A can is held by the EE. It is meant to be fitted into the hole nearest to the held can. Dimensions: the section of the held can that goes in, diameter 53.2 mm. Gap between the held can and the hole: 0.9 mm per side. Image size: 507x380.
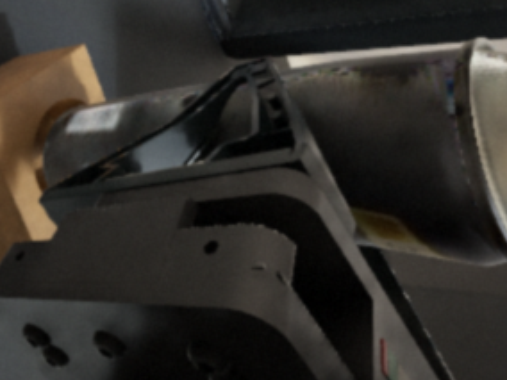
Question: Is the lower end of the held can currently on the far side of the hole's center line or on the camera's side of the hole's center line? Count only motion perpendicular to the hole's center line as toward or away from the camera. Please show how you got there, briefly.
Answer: Leading end at (87, 158), hole at (72, 152)
Gap along the axis ≈ 7.6 mm
Pushed straight in, it lands at (76, 158)
Its miss has a component of 3.5 px away from the camera
Scale that way ≈ 1.33 px/mm
Offset = 3.5 / 1.33 = 2.6 mm
Answer: far side
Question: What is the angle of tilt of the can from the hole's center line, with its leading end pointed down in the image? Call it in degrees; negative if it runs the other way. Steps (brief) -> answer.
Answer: Leading end at (87, 158)
50 mm back along its center line: (161, 156)
If it were straight, that would be at (177, 158)
The difference has a component of 1.7 px up in the image
At about 2.45 px/mm, that's 1.7 / 2.45 = 0.7 mm
Its rear end leans asin(0.7 / 50) = 1° that way, so its leading end points down in the image
Answer: 1
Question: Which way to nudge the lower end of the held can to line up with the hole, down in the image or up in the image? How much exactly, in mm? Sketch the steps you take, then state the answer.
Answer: Leading end at (87, 158), hole at (72, 152)
Gap along the axis ≈ 7.6 mm
Pushed straight in, it lands at (76, 158)
Its miss has a component of 5.7 px down in the image
Scale that way ≈ 2.05 px/mm
Offset = 5.7 / 2.05 = 2.8 mm
Answer: up, 2.8 mm
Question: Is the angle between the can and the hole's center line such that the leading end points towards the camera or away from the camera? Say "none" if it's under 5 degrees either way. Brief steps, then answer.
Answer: If it were straight, the can would be seen about 50° from end-on
It's seen about 37° from end-on
Its rear end leans 50 - 37 = 13° towards the camera, so its leading end points away from the camera
Answer: away
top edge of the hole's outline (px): (73, 97)
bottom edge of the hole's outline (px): (72, 210)
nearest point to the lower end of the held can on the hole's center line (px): (84, 152)
